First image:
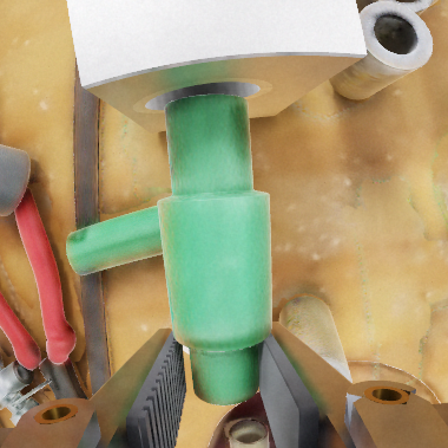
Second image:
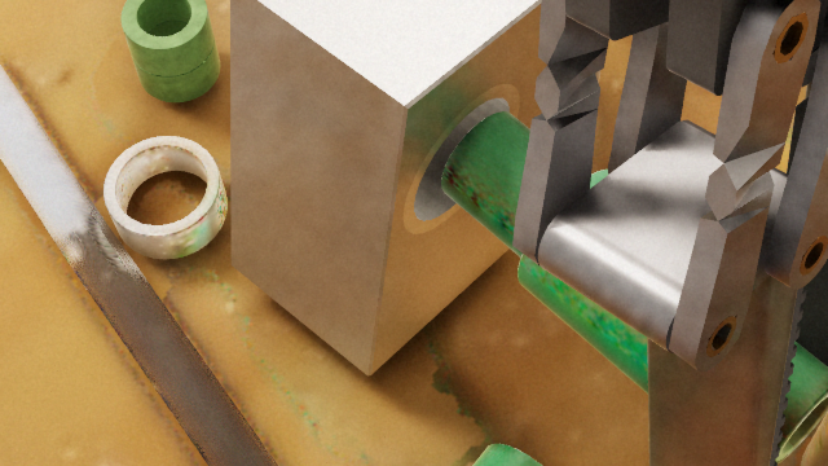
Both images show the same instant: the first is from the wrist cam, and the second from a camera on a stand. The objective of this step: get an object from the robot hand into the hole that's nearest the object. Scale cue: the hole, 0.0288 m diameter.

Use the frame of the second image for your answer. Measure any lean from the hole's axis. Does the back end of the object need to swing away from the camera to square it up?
Yes
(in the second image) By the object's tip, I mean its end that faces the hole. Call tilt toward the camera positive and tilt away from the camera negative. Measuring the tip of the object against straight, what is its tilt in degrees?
-4°
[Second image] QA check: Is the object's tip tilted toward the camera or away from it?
The tip is tilted 4° away from the camera.
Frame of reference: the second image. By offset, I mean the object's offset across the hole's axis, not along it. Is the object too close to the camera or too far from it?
Too close
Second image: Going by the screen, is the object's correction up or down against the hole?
The correction is down on the screen.
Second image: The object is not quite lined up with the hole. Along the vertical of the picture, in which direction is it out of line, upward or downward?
Upward
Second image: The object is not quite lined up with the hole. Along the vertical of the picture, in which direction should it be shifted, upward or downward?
Downward
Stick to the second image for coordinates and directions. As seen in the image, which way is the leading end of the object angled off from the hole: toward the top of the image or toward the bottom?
top
